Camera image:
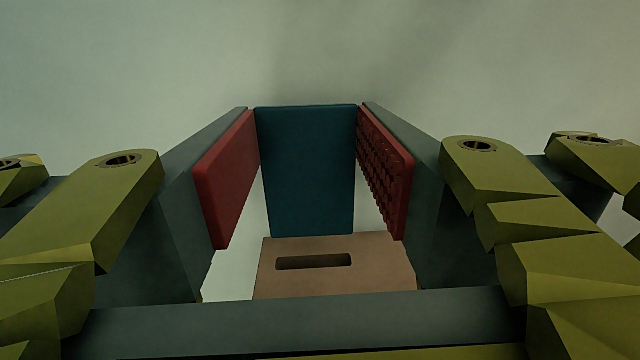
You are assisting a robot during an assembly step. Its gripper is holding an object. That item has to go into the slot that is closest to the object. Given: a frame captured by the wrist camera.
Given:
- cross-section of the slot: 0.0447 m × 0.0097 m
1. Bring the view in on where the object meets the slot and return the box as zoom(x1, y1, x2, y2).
zoom(140, 40, 460, 360)
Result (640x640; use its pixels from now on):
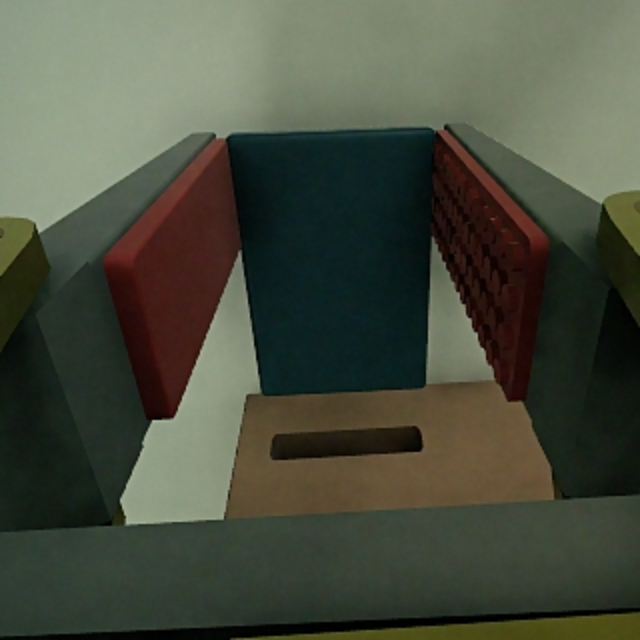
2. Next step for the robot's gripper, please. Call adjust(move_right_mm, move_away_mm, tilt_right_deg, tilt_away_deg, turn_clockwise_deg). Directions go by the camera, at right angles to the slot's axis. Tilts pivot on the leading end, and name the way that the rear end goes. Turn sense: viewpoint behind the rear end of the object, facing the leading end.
adjust(-0.1, 10.2, 0, -5, 0)
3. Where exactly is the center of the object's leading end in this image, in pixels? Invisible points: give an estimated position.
(344, 388)
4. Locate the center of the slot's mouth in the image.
(346, 442)
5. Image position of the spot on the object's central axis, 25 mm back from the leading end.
(339, 299)
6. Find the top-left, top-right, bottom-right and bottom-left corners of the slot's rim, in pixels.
(272, 434), (419, 425), (424, 451), (269, 460)
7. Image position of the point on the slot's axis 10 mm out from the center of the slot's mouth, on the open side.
(345, 419)
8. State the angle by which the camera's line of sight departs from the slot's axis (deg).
40
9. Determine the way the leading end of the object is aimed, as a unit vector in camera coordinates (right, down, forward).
[0.03, 0.89, 0.45]
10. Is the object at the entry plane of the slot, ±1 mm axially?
no
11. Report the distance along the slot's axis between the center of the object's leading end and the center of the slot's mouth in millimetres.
31.8 mm
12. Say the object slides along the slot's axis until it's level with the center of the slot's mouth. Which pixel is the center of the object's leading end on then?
(348, 472)
